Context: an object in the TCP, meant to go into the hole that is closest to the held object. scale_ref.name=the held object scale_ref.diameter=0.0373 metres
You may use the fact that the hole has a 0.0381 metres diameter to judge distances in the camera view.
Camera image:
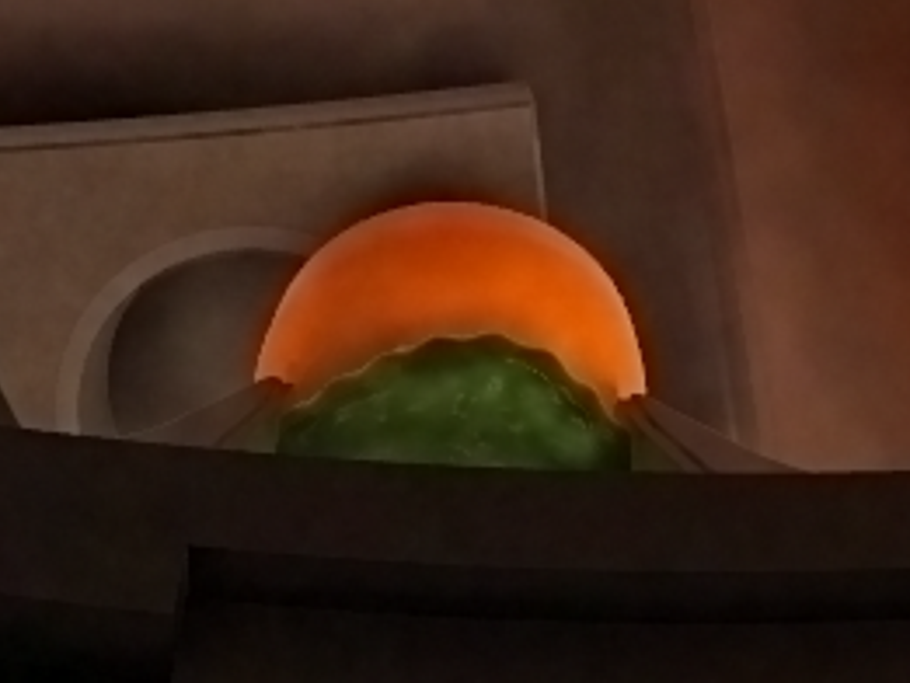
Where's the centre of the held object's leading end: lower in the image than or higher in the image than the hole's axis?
Higher

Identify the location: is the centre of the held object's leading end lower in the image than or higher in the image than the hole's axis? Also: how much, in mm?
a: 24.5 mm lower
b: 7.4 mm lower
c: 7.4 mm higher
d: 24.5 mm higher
c

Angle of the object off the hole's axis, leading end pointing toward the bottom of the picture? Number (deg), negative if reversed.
-6
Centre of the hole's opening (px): (254, 422)
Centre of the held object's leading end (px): (451, 371)
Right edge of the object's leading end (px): (637, 368)
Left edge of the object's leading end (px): (267, 368)
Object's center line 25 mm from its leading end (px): (445, 457)
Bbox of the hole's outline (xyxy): [78, 248, 435, 587]
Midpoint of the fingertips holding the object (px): (441, 425)
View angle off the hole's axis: 15°
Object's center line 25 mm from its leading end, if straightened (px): (447, 429)
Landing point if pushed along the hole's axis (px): (453, 357)
